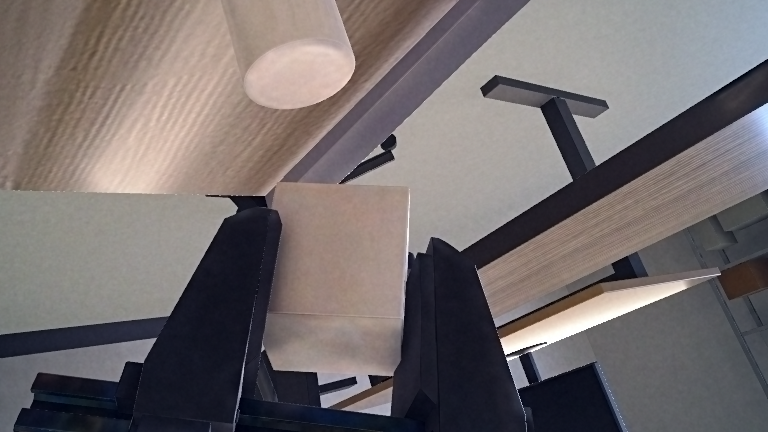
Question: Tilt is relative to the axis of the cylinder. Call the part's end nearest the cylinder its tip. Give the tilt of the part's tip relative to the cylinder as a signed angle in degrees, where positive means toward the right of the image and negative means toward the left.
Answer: +20°
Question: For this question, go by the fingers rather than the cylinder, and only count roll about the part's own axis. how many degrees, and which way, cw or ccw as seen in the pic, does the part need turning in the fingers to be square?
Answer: 13° cw
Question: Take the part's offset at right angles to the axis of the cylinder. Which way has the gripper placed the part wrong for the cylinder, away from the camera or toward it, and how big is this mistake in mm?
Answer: Toward the camera, 2 mm.
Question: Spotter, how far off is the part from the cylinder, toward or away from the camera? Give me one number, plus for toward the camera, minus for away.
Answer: +2 mm
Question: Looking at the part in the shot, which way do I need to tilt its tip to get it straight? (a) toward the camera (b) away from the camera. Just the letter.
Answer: a
